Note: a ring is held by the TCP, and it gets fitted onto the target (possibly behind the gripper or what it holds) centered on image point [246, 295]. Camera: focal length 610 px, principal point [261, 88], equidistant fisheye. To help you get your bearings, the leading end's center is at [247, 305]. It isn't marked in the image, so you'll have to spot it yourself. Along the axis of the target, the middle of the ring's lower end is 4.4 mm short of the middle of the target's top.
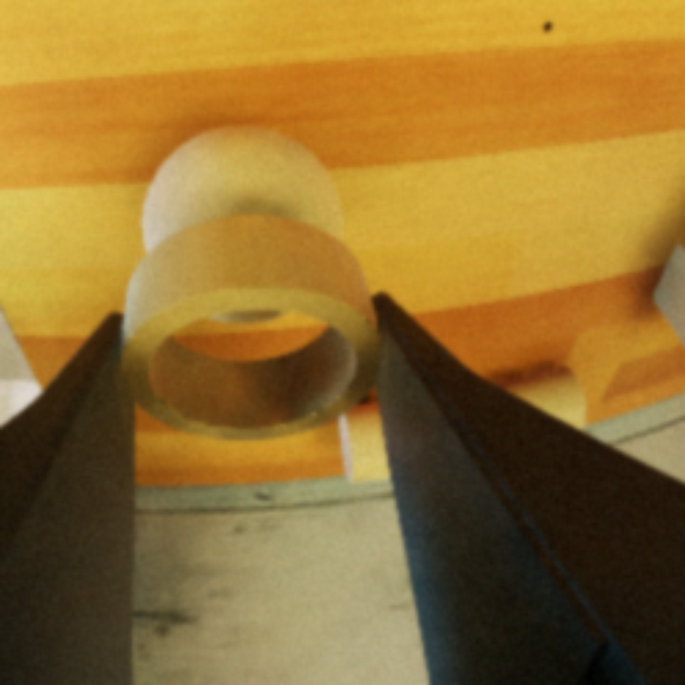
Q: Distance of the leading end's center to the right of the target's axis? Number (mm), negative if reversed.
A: 0
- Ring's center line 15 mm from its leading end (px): [252, 375]
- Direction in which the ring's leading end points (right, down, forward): [-0.07, -0.46, 0.89]
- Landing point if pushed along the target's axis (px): [247, 287]
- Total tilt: 1°
